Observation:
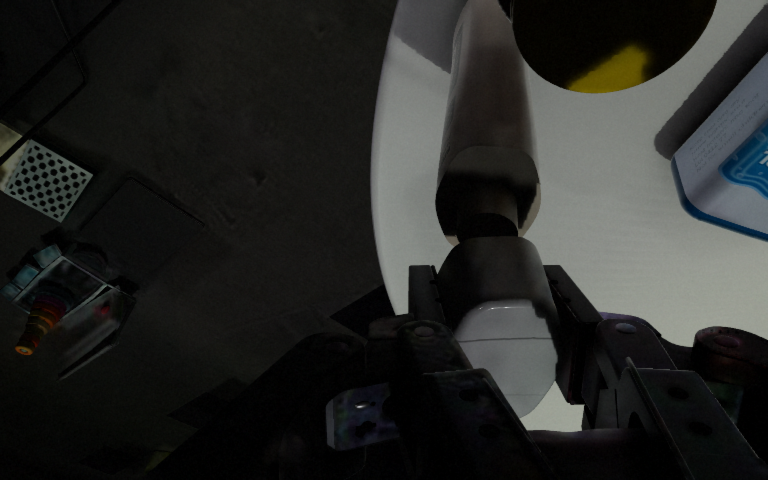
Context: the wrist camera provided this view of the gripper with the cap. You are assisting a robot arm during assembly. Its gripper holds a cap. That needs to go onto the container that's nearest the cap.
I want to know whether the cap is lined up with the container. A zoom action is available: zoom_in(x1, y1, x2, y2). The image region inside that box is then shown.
zoom_in(320, 160, 610, 450)
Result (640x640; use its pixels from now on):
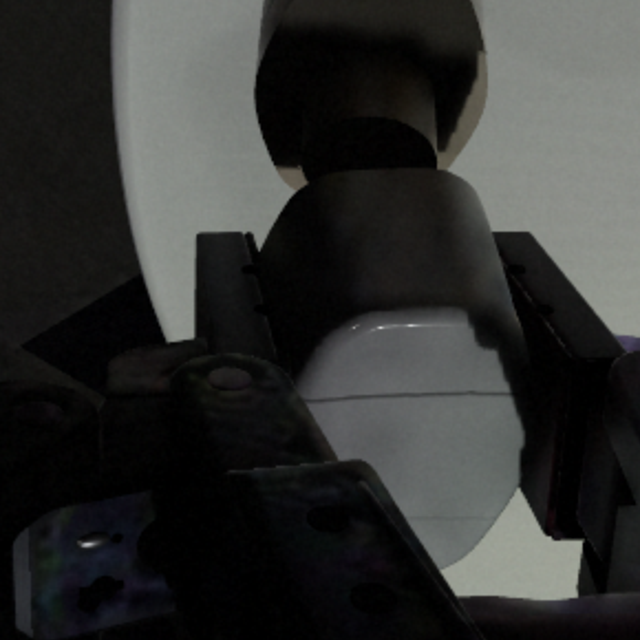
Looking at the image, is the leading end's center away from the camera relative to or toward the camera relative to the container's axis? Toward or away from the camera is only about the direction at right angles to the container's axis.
Away
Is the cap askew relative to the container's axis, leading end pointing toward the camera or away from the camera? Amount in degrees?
9 degrees away
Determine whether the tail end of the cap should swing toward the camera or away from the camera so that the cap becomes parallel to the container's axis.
Away
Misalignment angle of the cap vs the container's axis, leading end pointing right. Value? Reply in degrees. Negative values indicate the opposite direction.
-10
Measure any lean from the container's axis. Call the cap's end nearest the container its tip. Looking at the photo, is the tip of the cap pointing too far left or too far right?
It's pointing too far left.
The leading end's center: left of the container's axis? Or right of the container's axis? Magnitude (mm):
0.1 mm right
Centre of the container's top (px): [369, 164]
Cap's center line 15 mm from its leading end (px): [391, 404]
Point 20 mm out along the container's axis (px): [368, 283]
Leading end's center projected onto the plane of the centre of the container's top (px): [370, 177]
